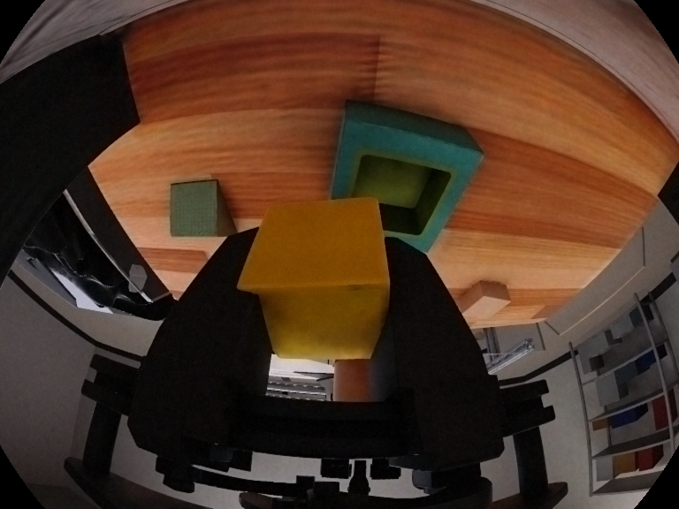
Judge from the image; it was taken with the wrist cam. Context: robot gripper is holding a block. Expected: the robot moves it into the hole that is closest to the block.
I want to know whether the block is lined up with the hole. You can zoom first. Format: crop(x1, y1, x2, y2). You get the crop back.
crop(170, 10, 510, 350)
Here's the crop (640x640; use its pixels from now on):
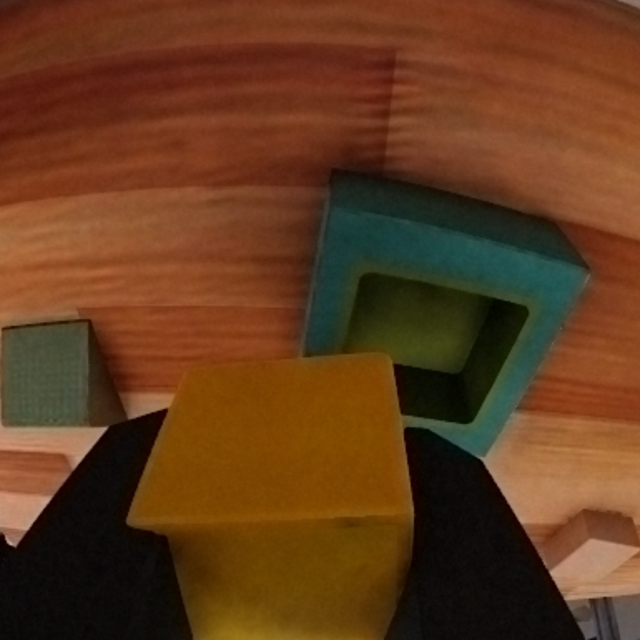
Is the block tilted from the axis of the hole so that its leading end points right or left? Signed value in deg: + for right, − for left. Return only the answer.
-1
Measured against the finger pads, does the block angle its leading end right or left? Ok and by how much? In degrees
Right, 1 deg
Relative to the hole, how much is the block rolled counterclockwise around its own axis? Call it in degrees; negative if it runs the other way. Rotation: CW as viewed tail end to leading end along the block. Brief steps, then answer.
Across its leading end, its midline runs from (207, 445) to (393, 433)
Matched to the hole, that would run from (204, 426) to (390, 452)
So it's rolled about 16° counterclockwise
Answer: 16
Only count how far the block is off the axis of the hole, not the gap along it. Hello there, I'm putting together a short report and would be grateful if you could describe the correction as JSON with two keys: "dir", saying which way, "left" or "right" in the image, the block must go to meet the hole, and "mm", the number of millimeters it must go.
{"dir": "right", "mm": 22.7}
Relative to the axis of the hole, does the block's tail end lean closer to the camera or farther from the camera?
Closer
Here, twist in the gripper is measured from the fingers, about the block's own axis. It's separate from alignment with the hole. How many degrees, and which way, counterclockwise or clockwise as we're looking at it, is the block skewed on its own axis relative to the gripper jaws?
11 degrees counterclockwise
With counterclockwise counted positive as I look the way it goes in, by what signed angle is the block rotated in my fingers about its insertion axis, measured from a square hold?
11°
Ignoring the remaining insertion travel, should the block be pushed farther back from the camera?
Yes.
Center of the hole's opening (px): (425, 357)
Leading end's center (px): (298, 439)
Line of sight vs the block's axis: 40 deg
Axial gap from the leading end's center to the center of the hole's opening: 27.7 mm
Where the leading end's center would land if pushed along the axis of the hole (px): (307, 330)
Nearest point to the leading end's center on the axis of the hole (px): (442, 466)
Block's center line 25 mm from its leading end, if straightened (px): (285, 591)
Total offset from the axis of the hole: 24.1 mm
